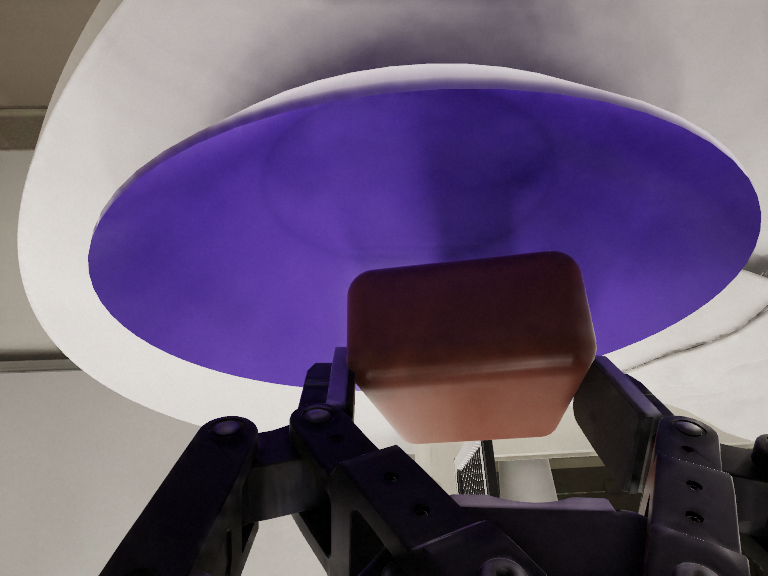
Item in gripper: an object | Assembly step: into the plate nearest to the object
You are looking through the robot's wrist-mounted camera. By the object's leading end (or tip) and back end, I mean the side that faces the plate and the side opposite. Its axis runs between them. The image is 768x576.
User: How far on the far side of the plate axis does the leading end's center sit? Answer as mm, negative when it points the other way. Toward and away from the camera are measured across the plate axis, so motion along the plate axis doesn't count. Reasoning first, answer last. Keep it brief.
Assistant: Leading end at (465, 318), plate at (416, 310)
Gap along the axis ≈ 0.8 mm
Pushed straight in, it lands at (464, 316)
Its miss has a component of 10.7 px further from the camera
Scale that way ≈ 1.1 px/mm
Offset = 10.7 / 1.1 = 9.7 mm
So: +9.7
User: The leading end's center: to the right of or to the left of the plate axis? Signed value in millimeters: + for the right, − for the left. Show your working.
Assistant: Leading end at (465, 318), plate at (416, 310)
Gap along the axis ≈ 0.8 mm
Pushed straight in, it lands at (464, 316)
Its miss has a component of 47.2 px to the right
Scale that way ≈ 2.88 px/mm
Offset = 47.2 / 2.88 = 16.4 mm
So: +16.4
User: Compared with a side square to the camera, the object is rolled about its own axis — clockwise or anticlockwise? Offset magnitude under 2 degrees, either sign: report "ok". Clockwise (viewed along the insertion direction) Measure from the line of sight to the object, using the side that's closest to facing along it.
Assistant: ok
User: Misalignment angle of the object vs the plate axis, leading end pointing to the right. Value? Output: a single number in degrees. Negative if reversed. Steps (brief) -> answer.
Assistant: Leading end at (465, 318)
30 mm back along its center line: (473, 402)
If it were straight, that would be at (474, 402)
The difference has a component of 1.3 px to the left
At about 3.06 px/mm, that's 1.3 / 3.06 = 0.4 mm
Its back end leans asin(0.4 / 30) = 1° that way, so its leading end points to the right
So: +1
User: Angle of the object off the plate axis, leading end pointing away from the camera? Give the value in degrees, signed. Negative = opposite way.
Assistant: 0
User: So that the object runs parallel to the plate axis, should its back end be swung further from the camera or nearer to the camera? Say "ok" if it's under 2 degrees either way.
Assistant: ok
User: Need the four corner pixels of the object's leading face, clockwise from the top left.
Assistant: (355, 267), (565, 243), (538, 353), (403, 364)
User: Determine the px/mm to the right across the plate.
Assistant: 2.9
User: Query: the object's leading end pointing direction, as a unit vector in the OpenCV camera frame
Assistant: [-0.03, -0.90, 0.44]
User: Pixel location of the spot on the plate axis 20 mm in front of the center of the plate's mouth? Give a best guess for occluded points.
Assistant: (421, 366)
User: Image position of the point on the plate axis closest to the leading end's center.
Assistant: (417, 312)
